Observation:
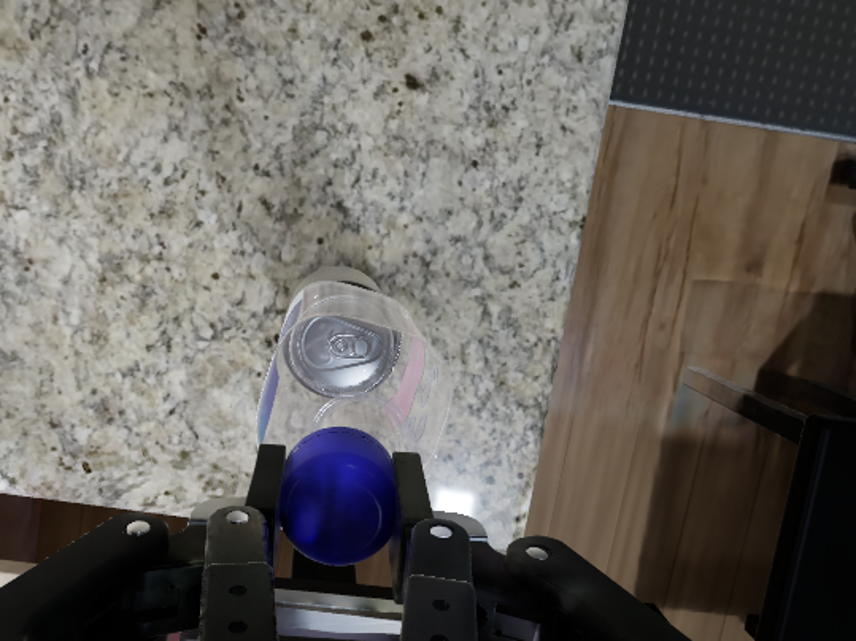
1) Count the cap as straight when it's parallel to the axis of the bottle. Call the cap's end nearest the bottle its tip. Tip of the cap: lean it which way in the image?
Left
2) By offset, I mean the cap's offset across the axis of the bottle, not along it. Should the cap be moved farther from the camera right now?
Yes
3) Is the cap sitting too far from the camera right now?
No
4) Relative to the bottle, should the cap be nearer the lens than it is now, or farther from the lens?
Farther
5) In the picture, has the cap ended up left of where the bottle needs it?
Yes
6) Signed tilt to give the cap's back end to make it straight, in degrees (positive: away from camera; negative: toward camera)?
-3°
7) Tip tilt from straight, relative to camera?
3° toward the camera.
